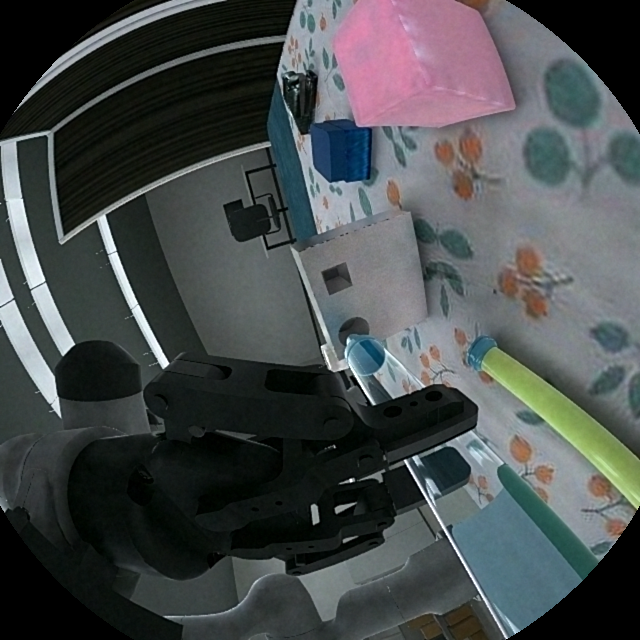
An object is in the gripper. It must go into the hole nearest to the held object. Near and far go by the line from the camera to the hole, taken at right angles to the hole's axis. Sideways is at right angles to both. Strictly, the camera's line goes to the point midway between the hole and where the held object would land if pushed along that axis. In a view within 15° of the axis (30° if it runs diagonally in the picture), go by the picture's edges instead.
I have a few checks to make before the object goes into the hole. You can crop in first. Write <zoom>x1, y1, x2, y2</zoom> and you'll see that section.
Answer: <zoom>270, 270, 420, 420</zoom>
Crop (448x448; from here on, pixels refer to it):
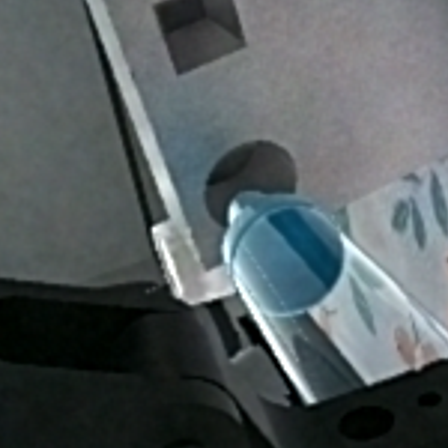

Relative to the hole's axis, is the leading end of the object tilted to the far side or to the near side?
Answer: far side

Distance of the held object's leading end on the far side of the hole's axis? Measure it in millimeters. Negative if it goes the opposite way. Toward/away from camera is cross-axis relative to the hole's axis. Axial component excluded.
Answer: +4

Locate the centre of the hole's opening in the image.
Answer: [251, 187]

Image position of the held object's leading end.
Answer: [247, 209]

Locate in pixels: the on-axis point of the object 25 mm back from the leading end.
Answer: [269, 235]

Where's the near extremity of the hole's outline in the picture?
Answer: [224, 154]

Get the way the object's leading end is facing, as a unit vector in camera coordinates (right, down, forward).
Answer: [-0.12, -0.22, 0.97]

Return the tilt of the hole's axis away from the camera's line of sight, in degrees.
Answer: 36.0

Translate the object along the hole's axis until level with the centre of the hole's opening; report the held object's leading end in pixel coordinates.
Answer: [245, 207]
